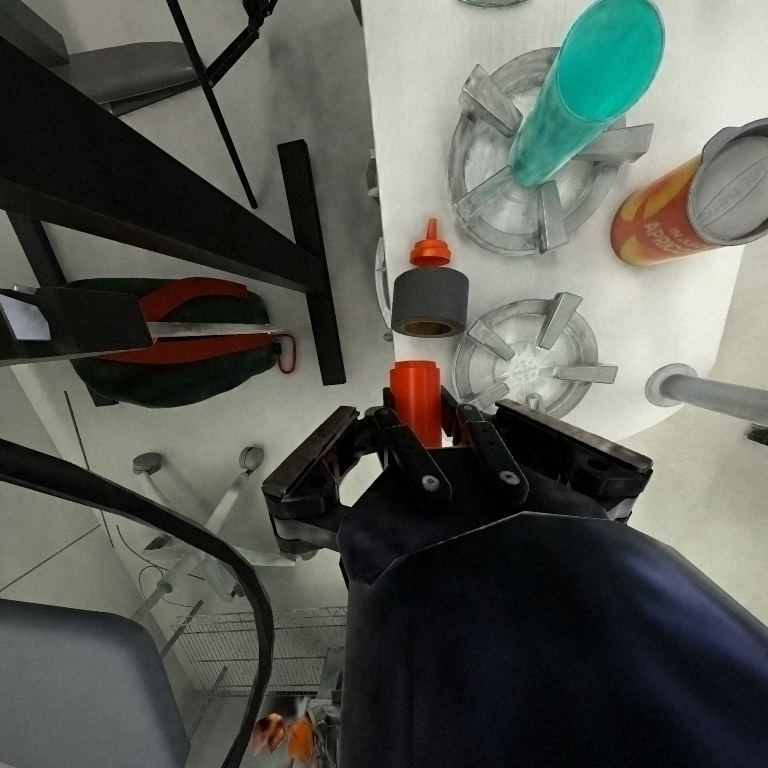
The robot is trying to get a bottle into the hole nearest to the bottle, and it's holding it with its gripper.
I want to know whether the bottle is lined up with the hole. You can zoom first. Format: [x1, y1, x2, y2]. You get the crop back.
[310, 230, 550, 470]
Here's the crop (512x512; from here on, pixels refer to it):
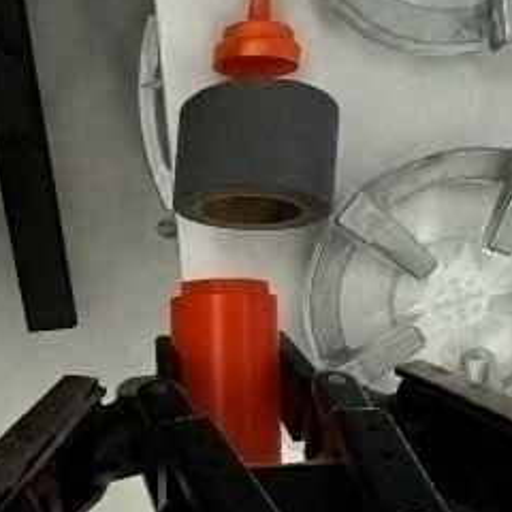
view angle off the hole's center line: 74.1°

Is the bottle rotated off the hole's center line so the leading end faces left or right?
left

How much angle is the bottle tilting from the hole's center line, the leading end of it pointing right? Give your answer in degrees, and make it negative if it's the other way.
-4.5

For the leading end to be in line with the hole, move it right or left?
right

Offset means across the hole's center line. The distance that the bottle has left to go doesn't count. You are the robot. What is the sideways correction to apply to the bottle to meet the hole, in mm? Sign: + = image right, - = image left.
+8 mm
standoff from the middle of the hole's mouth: 30 mm
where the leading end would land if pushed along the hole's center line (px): (229, 196)
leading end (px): (223, 283)
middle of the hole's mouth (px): (250, 211)
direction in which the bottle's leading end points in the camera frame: [0.00, -1.00, 0.02]
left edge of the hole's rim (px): (199, 210)
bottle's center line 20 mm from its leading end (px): (223, 343)

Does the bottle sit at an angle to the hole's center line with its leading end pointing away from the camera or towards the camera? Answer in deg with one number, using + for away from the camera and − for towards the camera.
-1.3
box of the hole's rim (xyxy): [199, 196, 302, 224]

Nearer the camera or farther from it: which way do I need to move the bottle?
Farther from it.

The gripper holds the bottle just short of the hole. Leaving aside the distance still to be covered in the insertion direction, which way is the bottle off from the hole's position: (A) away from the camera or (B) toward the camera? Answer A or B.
B
